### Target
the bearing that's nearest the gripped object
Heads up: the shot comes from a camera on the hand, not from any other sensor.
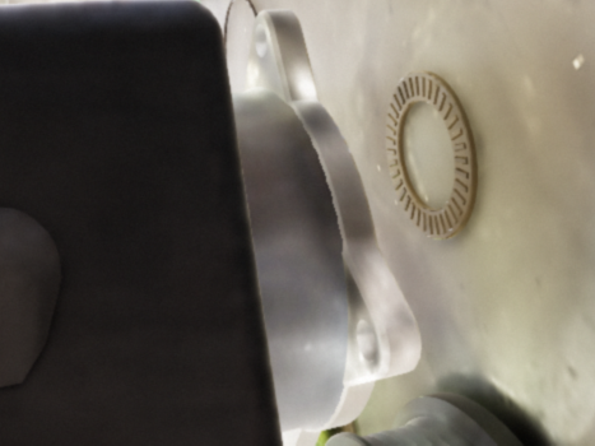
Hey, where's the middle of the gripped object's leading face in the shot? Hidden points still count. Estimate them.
(299, 243)

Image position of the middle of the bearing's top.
(421, 155)

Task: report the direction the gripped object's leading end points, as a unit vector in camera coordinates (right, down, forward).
[0.94, -0.10, 0.32]

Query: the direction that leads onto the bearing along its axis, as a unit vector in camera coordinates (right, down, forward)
[0.96, -0.13, 0.27]

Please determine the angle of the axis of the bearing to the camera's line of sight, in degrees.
62 degrees

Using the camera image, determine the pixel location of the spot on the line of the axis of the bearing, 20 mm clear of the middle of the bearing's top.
(375, 162)

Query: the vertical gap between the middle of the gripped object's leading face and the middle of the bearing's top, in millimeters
57.7 mm

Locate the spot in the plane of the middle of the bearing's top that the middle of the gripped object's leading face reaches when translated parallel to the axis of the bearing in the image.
(442, 218)

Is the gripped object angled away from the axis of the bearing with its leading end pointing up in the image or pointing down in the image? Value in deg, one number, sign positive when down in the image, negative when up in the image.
1

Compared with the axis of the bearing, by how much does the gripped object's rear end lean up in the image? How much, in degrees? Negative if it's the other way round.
1

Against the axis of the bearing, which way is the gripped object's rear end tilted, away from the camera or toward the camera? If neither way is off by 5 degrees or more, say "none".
none

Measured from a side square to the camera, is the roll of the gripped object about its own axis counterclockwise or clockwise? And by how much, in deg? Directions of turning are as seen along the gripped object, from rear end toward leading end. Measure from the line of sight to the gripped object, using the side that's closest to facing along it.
Counterclockwise, 24 degrees

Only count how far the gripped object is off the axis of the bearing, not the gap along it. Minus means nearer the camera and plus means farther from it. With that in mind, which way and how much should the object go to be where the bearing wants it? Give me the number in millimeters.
+6.8 mm

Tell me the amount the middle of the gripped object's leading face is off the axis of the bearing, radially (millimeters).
25.7 mm
